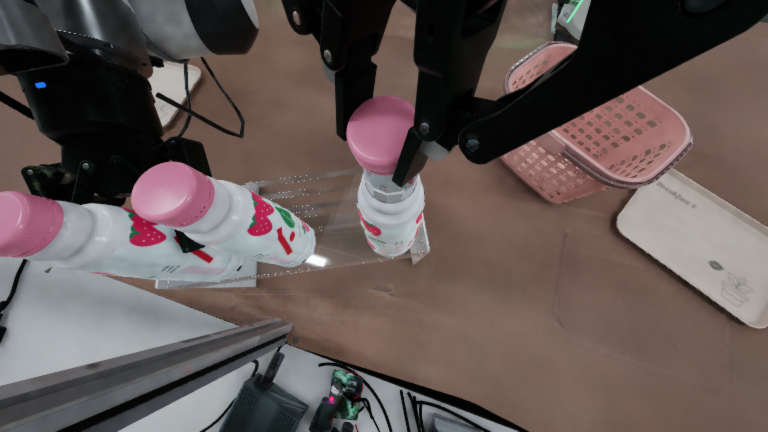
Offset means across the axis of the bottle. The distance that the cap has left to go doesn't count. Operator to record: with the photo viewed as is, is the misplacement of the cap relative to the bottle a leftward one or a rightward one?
Leftward
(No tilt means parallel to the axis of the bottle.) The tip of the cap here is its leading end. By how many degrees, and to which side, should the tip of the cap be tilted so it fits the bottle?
6° to the left
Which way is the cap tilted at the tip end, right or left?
Right
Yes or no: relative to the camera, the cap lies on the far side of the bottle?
Yes
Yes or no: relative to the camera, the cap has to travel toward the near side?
Yes
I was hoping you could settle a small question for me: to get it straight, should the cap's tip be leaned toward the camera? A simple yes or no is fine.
Yes
